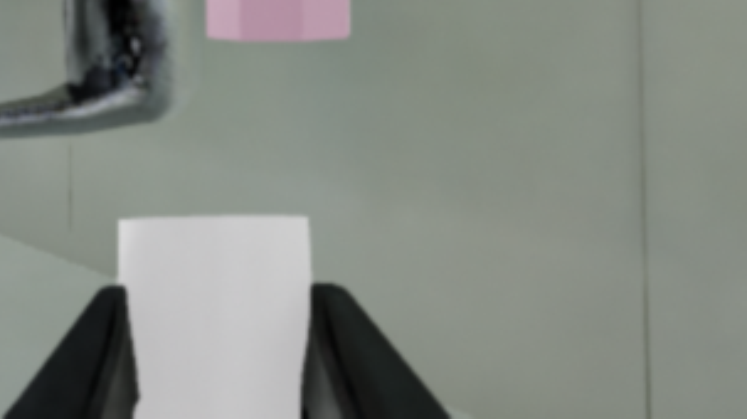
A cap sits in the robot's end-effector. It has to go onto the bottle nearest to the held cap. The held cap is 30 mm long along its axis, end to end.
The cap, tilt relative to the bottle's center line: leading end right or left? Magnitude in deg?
left, 1 degree
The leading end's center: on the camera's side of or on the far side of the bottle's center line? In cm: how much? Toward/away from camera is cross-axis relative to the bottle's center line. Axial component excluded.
Can't tell exactly from this view: probably between 0.30 cm to the camera's side and 1.40 cm to the far side. A closer look or another angle would help.
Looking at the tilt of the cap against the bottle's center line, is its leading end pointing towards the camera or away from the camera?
away
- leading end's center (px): (213, 219)
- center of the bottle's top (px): (279, 36)
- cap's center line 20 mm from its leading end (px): (216, 397)
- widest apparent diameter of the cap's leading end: 189 px
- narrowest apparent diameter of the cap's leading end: 6 px
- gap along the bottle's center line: 2.29 cm
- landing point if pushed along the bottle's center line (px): (210, 37)
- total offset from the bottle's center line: 0.87 cm
